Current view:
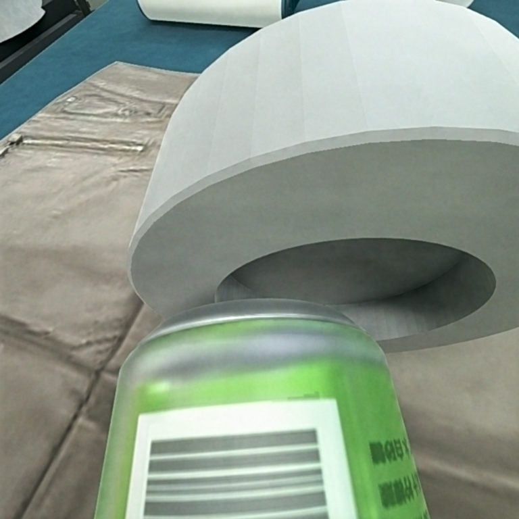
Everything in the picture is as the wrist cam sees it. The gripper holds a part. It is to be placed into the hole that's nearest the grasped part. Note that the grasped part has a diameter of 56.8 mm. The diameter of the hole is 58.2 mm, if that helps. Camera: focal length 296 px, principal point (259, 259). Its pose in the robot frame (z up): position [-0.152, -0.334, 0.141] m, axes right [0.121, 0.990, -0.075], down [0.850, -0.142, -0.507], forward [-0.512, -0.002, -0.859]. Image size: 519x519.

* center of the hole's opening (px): (341, 309)
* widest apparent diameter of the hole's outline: 281 px
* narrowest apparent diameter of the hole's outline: 104 px
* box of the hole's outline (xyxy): [214, 238, 494, 343]

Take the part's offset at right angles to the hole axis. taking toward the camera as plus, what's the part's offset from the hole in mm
-4.6 mm

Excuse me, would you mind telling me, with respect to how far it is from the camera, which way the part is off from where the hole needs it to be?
Too far from the camera

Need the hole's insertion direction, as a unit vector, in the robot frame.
[-0.99, 0.16, 0.00]

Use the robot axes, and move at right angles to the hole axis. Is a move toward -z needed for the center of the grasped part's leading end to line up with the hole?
no

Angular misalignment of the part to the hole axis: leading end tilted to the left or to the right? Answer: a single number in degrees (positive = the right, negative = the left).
-6.1

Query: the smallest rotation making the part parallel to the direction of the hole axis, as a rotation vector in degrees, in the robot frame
[0, 0, -6]

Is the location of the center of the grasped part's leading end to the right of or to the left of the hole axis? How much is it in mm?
left, 20.9 mm

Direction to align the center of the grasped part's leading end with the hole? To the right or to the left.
right
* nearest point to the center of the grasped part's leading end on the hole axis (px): (343, 330)
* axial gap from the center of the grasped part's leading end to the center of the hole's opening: 4.9 mm
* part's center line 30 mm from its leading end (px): (260, 489)
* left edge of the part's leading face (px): (158, 344)
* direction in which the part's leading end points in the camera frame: [-0.06, -0.86, 0.51]
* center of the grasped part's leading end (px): (252, 335)
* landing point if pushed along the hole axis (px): (253, 316)
